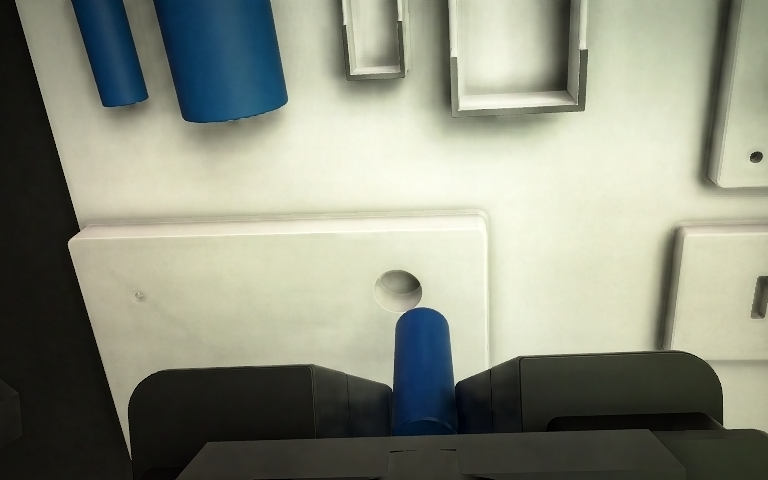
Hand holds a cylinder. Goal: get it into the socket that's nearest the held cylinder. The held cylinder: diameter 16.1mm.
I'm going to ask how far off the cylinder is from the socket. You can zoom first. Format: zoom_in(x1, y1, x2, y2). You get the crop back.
zoom_in(310, 180, 590, 460)
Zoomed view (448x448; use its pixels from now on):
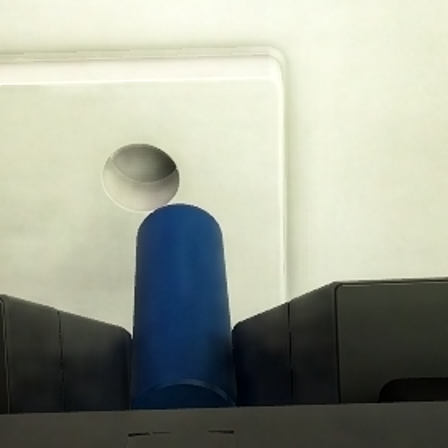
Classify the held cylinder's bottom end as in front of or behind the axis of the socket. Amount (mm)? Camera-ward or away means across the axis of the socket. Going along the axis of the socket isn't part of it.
7.0 mm in front
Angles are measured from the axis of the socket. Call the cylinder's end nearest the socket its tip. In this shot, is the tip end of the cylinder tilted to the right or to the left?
It's tilted to the left.
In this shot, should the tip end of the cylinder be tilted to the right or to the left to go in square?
It should be tilted to the right.
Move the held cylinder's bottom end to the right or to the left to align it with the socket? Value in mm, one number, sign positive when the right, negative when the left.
-9.5
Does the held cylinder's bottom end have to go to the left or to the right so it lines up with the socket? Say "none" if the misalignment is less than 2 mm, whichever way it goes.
left
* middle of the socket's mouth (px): x=140, y=178
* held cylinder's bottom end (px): x=179, y=239
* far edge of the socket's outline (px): x=136, y=211
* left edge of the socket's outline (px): x=102, y=173
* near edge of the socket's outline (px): x=144, y=144
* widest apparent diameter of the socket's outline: 76 px
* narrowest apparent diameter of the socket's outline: 67 px
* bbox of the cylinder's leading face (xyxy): [136, 202, 222, 274]
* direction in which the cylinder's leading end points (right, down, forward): [0.04, -0.43, 0.90]
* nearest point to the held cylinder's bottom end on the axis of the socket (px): x=125, y=263
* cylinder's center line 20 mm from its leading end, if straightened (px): x=173, y=302
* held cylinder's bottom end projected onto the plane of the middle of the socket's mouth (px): x=187, y=156
